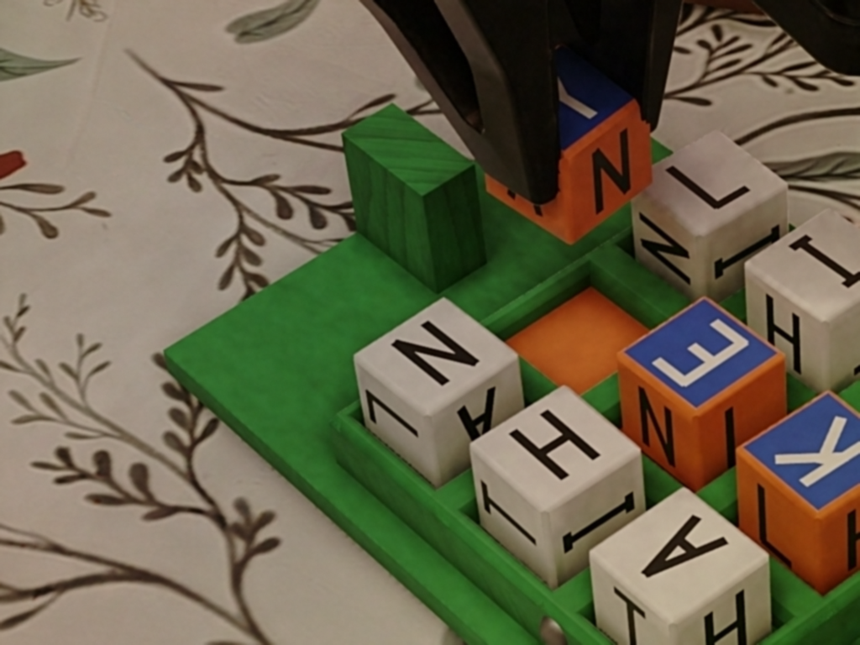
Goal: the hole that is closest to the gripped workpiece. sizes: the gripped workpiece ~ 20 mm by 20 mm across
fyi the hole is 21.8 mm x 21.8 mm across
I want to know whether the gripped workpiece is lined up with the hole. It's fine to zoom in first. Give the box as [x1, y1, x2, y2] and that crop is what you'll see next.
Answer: [330, 20, 860, 550]
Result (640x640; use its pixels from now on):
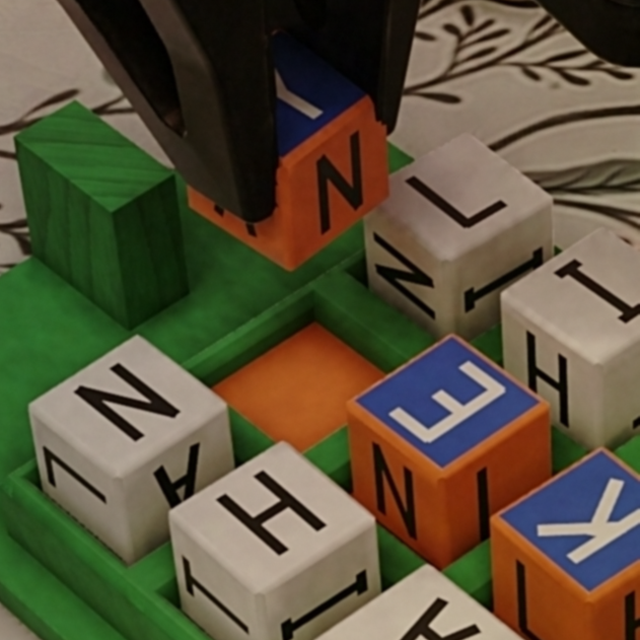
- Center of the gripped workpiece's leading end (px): (289, 203)
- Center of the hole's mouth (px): (304, 370)
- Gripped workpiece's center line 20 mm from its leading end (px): (281, 92)
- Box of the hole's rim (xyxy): [188, 290, 422, 455]
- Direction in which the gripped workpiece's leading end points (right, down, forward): [0.09, 0.69, 0.72]
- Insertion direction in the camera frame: [0.11, 0.71, 0.69]
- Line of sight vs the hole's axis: 46 degrees
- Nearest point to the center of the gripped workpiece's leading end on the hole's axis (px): (288, 203)
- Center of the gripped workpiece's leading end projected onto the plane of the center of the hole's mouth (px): (306, 371)
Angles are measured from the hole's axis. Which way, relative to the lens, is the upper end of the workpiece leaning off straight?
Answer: Toward the lens
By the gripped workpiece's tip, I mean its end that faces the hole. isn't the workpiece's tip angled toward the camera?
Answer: no
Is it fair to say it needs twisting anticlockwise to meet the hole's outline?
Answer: No
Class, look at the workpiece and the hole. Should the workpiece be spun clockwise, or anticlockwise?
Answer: clockwise
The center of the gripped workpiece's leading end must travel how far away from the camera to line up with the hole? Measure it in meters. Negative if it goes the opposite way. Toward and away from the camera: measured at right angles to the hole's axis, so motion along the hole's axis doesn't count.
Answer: 0.000
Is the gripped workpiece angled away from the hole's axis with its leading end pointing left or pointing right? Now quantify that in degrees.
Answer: Left, 1 degree
